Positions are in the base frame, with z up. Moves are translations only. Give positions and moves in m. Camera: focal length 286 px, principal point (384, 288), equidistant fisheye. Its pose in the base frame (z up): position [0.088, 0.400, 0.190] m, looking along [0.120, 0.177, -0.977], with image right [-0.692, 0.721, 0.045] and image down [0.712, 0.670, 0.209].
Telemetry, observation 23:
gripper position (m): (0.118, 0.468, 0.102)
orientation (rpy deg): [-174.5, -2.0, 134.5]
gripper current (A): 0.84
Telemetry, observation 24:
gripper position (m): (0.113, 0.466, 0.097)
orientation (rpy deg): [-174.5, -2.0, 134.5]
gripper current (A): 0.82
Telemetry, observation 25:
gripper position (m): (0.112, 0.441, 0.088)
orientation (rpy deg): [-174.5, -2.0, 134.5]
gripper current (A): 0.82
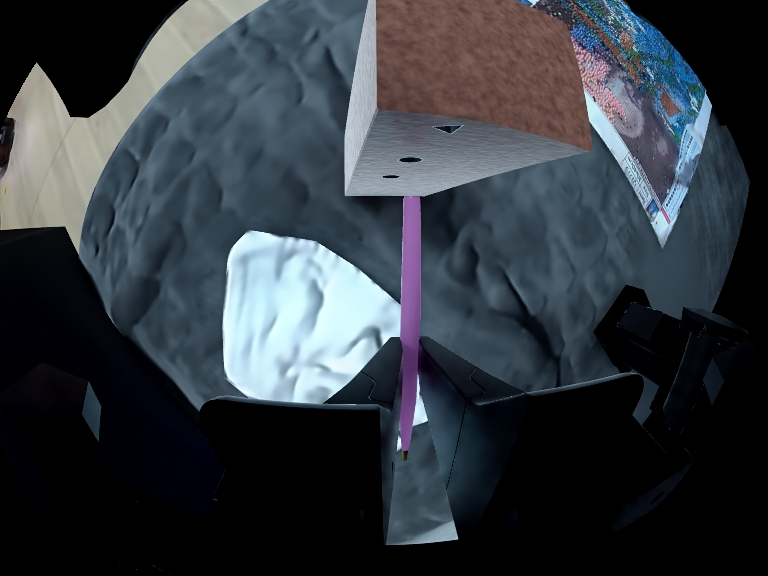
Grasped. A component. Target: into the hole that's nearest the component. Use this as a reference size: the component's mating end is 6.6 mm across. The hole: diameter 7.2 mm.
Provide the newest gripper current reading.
0.82 A
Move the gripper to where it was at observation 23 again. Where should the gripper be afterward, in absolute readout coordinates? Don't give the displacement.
(0.118, 0.468, 0.102)
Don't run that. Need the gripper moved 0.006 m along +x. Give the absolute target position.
(0.118, 0.441, 0.088)
